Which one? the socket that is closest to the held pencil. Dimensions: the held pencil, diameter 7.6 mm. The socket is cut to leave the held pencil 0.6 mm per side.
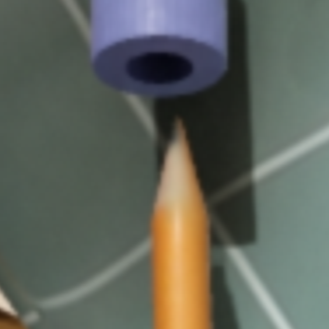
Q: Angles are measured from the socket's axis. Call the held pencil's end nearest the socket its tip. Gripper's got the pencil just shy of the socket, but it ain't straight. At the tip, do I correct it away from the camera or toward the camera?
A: Away
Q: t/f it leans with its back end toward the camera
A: false
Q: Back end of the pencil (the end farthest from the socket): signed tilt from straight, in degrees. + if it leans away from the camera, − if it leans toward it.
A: 3.6°
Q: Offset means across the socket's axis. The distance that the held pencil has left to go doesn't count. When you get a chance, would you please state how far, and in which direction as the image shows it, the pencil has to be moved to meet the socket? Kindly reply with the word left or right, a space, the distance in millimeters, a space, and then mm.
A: left 2.3 mm
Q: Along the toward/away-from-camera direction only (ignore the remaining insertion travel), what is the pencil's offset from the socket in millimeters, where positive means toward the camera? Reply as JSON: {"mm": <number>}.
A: {"mm": -6.0}
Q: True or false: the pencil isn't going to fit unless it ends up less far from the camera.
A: True
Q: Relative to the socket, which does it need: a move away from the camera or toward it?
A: toward
